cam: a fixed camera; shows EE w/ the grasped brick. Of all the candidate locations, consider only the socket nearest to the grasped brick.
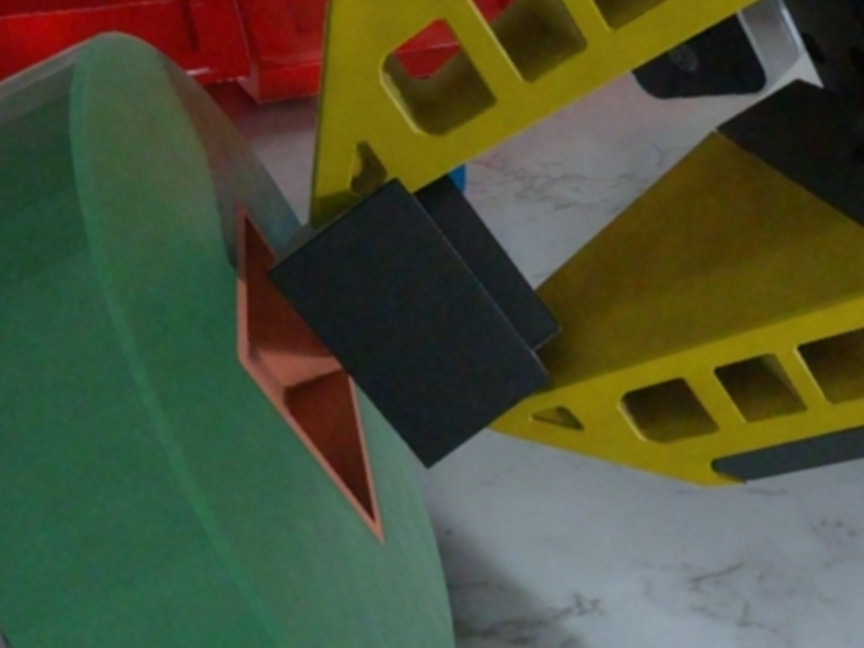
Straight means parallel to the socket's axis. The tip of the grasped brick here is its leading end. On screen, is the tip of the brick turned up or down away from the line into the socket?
down
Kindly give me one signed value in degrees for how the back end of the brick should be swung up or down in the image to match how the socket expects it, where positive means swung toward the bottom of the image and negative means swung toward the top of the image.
+11°
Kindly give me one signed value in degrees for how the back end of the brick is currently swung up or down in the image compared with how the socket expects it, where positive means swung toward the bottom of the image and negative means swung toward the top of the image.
-11°
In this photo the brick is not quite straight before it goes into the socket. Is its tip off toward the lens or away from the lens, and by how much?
Away from the lens, 2°
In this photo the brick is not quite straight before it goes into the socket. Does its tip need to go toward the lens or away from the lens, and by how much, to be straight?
Toward the lens, 2°
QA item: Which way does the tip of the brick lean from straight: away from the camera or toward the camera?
The tip leans 2° away from the camera.
